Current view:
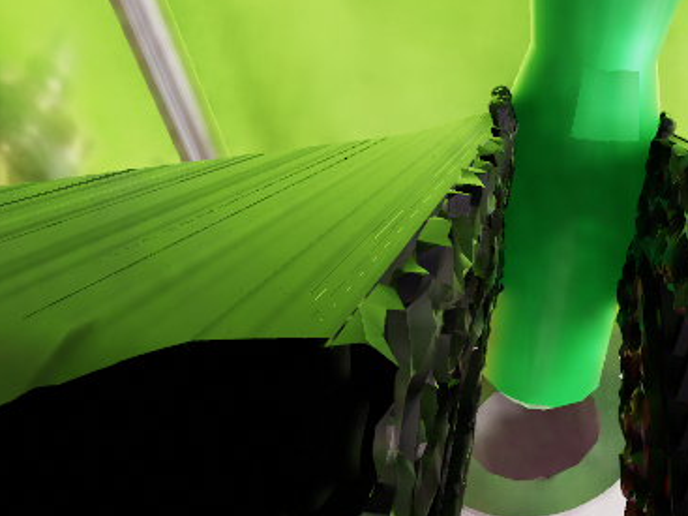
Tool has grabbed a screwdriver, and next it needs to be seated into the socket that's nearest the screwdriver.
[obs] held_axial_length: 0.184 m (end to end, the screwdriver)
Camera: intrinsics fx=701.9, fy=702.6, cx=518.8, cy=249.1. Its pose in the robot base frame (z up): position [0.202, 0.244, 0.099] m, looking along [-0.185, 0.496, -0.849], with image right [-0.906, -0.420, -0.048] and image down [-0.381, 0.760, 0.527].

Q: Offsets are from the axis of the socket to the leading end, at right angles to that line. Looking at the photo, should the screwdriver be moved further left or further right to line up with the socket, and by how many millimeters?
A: Further left, 2 mm
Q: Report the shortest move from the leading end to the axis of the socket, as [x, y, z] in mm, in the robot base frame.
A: [0.5, 0.4, 6.3]
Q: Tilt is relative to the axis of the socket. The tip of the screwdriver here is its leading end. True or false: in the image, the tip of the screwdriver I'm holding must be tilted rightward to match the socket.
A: True
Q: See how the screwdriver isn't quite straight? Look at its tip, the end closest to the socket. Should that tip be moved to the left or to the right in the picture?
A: Right
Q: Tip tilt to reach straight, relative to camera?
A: 4° toward the camera.
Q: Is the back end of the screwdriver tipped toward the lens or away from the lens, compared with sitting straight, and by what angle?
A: Toward the lens, 4°
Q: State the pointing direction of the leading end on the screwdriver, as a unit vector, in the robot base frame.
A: [-0.32, 0.95, -0.01]
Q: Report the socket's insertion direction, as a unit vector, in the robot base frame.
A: [-0.56, 0.83, 0.00]
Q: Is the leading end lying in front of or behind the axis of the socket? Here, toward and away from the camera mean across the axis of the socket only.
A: Behind
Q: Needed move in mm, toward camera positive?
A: 6 mm
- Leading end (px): [536, 382]
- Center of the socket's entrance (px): [533, 425]
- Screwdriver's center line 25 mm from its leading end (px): [560, 243]
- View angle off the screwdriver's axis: 47°
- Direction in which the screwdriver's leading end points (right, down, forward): [-0.11, 0.83, 0.54]
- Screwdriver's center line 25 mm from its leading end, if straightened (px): [509, 242]
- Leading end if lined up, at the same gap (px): [531, 413]
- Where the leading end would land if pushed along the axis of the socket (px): [539, 394]
